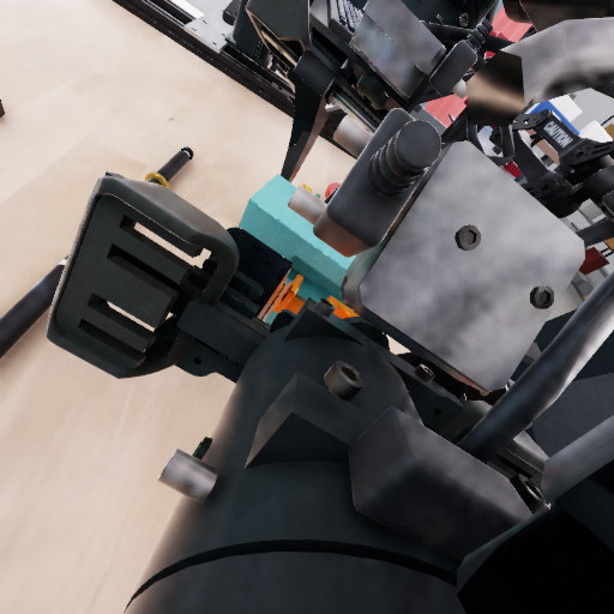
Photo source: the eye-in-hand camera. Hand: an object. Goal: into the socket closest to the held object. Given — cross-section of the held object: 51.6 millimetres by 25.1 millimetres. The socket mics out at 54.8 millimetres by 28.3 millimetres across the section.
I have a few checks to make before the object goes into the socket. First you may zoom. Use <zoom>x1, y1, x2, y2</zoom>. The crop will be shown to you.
<zoom>250, 230, 400, 380</zoom>
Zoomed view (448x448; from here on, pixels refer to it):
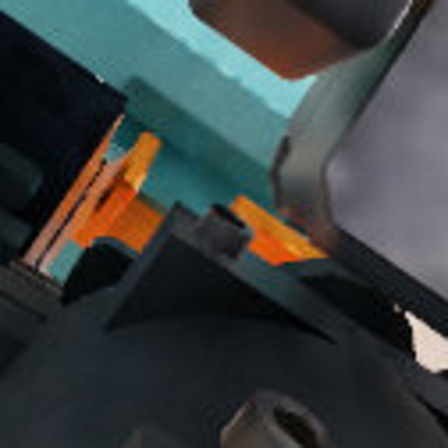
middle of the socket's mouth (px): (203, 181)
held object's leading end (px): (213, 221)
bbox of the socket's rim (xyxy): [80, 75, 328, 259]
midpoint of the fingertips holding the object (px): (207, 235)
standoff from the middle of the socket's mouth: 3.0 mm
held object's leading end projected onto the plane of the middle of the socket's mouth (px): (217, 213)
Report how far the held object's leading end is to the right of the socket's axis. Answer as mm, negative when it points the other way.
5.9
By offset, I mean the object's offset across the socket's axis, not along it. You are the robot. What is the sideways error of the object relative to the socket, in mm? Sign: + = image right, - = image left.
+5.9 mm
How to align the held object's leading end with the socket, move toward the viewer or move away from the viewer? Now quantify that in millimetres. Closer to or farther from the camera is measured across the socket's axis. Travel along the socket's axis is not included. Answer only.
toward, 7.5 mm
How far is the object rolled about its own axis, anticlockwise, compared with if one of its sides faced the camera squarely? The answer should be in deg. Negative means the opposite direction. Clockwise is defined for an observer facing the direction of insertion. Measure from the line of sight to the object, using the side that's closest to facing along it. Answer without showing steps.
-16
